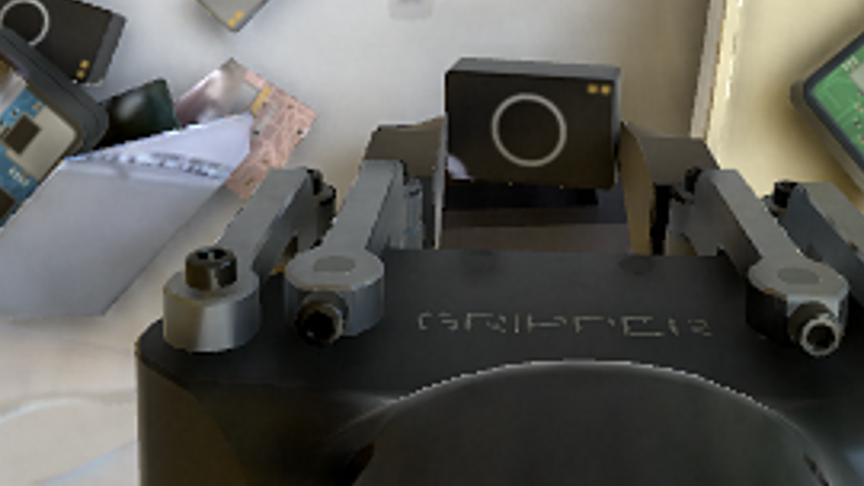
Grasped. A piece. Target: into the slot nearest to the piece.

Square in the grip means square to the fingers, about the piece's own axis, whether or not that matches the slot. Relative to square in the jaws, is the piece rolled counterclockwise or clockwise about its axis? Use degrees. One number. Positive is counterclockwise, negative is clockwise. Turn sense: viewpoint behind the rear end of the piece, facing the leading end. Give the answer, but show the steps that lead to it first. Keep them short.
Across its leading end, its midline runs from (451, 169) to (617, 182)
Square in the fingers, that would run from (449, 176) to (617, 175)
So it's rolled about 13° clockwise
=> -13

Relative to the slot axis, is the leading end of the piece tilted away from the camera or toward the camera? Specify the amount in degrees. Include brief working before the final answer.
Leading end at (533, 175)
20 mm back along its center line: (533, 85)
If it were straight, that would be at (531, 88)
The difference has a component of 2.7 px away from the camera
At about 1.73 px/mm, that's 2.7 / 1.73 = 1.6 mm
Its rear end leans asin(1.6 / 20) = 5° that way, so its leading end points toward the camera
=> 5° toward

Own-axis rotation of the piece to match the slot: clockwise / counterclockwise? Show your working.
Across its leading end, its midline runs from (451, 169) to (617, 182)
Matched to the slot, that would run from (449, 176) to (617, 175)
So it's rolled about 13° clockwise
=> counterclockwise

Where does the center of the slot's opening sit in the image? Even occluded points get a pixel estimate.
(511, 195)

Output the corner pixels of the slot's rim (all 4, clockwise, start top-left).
(427, 186), (593, 181), (598, 205), (424, 211)

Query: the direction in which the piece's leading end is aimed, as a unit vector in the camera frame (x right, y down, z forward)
[0.00, 0.98, 0.20]

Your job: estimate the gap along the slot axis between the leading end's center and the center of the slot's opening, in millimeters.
4.8

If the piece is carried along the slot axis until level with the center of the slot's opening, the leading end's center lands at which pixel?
(533, 196)
